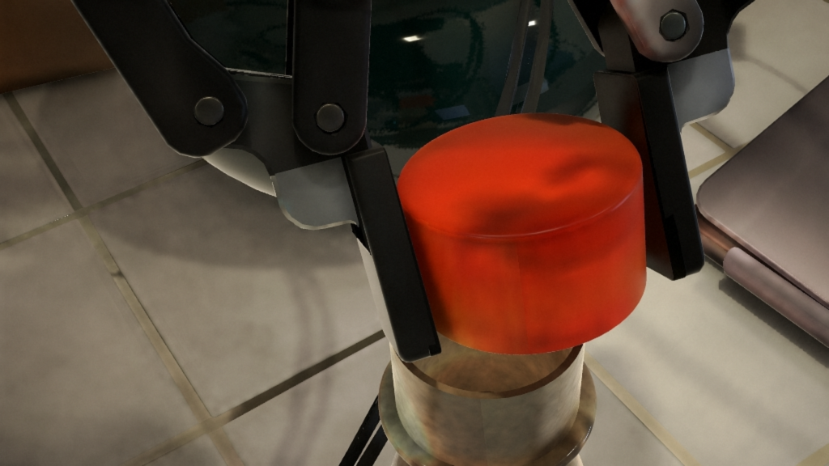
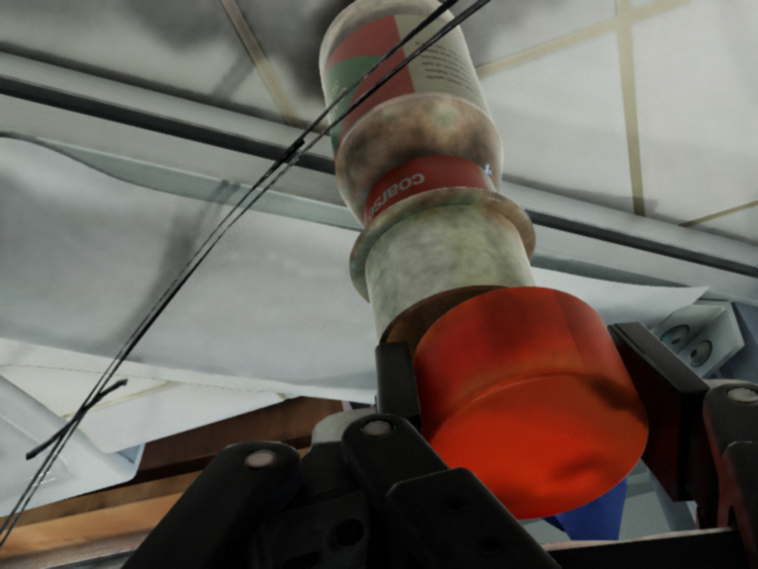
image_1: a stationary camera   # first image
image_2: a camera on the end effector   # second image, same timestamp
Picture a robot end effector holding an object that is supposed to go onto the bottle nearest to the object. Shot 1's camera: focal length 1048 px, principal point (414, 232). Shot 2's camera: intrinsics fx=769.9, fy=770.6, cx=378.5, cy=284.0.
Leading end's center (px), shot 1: (529, 281)
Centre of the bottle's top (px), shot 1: (486, 318)
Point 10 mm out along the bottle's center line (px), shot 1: (486, 283)
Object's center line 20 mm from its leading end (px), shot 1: (519, 190)
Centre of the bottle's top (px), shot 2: (463, 340)
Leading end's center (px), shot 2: (509, 363)
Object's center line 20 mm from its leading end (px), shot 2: (532, 435)
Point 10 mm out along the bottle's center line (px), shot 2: (473, 379)
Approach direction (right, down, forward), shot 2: [-0.14, -0.76, 0.63]
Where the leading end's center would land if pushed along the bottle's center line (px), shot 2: (501, 335)
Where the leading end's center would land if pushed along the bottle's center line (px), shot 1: (528, 308)
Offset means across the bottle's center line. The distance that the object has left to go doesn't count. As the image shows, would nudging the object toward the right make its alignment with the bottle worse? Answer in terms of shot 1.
Yes
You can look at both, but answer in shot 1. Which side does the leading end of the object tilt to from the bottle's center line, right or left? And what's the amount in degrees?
Right, 6.7 deg
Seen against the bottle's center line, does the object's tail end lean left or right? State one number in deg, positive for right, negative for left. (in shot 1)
-6.7
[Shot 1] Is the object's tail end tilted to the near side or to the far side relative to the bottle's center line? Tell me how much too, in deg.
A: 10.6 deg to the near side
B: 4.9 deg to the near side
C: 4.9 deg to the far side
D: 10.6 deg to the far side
D
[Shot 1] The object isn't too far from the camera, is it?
Yes, it is.
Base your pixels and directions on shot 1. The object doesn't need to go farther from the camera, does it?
No, it doesn't.
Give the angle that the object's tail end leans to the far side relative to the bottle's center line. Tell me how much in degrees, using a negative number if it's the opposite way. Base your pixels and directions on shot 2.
-12.5
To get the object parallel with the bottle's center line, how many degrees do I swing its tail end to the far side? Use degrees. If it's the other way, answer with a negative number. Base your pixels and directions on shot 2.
12.5
